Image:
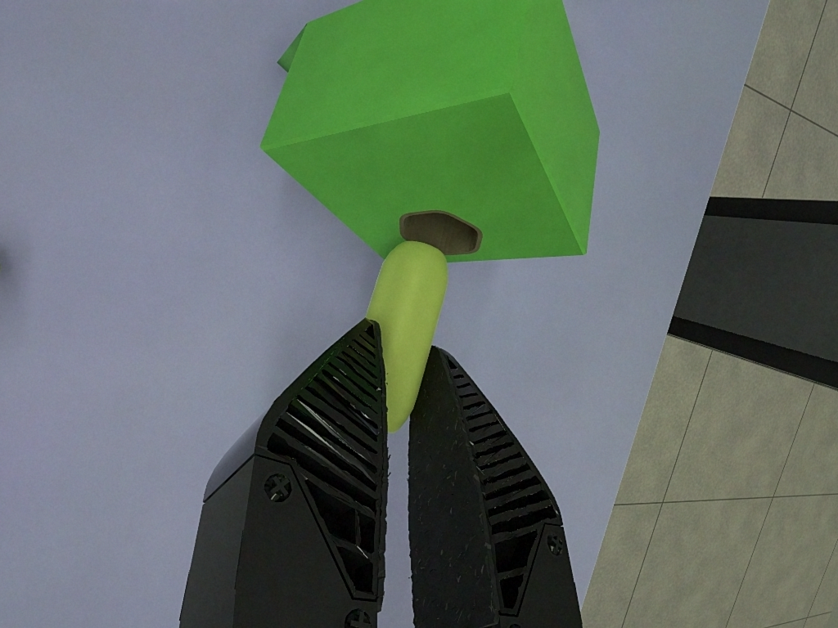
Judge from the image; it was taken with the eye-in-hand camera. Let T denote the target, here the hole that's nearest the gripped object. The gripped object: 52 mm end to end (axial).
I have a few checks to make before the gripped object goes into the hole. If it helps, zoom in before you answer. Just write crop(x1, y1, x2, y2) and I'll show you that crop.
crop(320, 190, 550, 420)
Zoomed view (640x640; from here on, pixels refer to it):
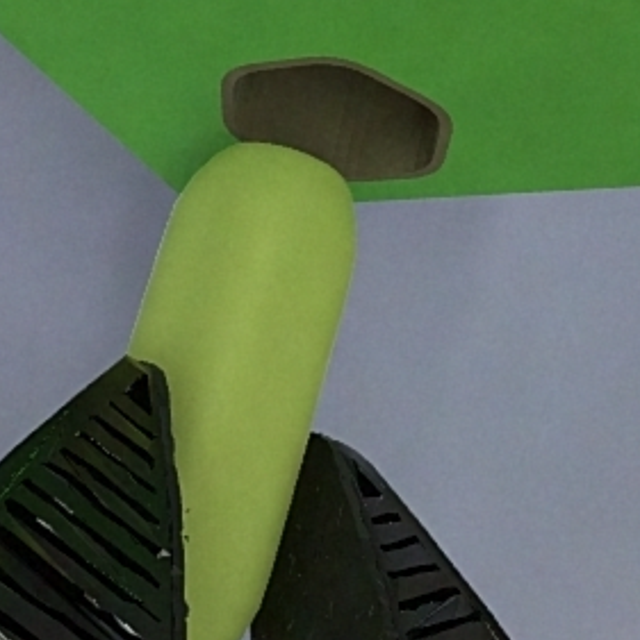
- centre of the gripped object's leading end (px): [285, 168]
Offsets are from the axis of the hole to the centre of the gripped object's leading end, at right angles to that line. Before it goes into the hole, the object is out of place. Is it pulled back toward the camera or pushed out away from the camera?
Pushed out
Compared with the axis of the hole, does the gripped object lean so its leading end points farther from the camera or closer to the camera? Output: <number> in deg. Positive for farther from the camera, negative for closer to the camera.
-6
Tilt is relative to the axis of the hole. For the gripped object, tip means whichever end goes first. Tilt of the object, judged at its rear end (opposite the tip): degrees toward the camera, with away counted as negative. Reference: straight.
-6°
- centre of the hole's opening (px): [334, 124]
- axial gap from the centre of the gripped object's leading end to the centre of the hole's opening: 5.2 mm
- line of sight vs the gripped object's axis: 69°
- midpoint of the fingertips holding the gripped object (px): [213, 415]
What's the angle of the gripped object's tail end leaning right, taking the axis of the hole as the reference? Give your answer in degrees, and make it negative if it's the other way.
-3
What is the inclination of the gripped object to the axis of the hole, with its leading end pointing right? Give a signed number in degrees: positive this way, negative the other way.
3
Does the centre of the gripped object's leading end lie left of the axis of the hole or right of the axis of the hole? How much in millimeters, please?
3.9 mm left
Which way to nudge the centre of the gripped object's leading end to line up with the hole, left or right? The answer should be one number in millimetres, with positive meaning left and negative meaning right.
-3.9
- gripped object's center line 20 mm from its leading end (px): [233, 346]
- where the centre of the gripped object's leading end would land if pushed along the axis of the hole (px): [296, 125]
